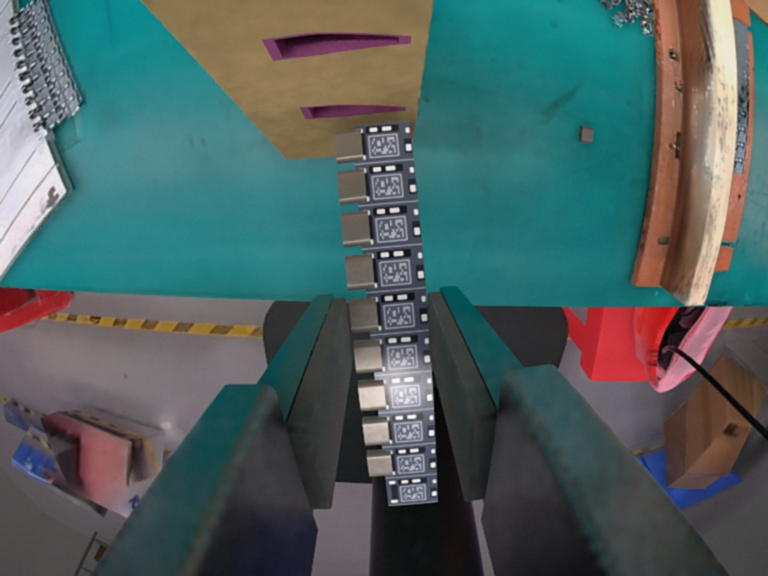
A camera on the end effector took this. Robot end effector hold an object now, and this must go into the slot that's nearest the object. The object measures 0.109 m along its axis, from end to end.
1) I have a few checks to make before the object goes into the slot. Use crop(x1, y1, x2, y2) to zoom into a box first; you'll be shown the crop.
crop(160, 30, 550, 420)
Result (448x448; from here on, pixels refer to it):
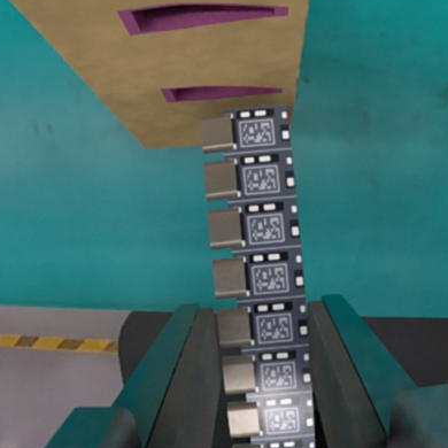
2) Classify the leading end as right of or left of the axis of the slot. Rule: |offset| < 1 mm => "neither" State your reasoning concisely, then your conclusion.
Leading end at (243, 108), slot at (222, 92)
Gap along the axis ≈ 4.6 mm
Pushed straight in, it lands at (243, 90)
Its miss has a component of 21.2 px right
Scale that way ≈ 4.35 px/mm
Offset = 21.2 / 4.35 = 4.9 mm
So: right
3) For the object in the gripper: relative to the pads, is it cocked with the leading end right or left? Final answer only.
left
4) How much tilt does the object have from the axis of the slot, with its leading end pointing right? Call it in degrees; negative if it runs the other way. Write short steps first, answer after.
Leading end at (243, 108)
50 mm back along its center line: (266, 328)
If it were straight, that would be at (245, 331)
The difference has a component of 21.4 px right
At about 4.6 px/mm, that's 21.4 / 4.6 = 4.7 mm
Its back end leans asin(4.7 / 50) = 5° that way, so its leading end points left
So: -5
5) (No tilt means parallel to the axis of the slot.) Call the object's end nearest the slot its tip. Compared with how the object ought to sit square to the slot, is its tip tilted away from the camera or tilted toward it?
Toward it
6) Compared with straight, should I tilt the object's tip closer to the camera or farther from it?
Farther from the camera.
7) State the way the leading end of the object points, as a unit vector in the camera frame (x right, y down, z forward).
[-0.10, -0.99, -0.08]
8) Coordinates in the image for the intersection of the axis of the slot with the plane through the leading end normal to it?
(222, 109)
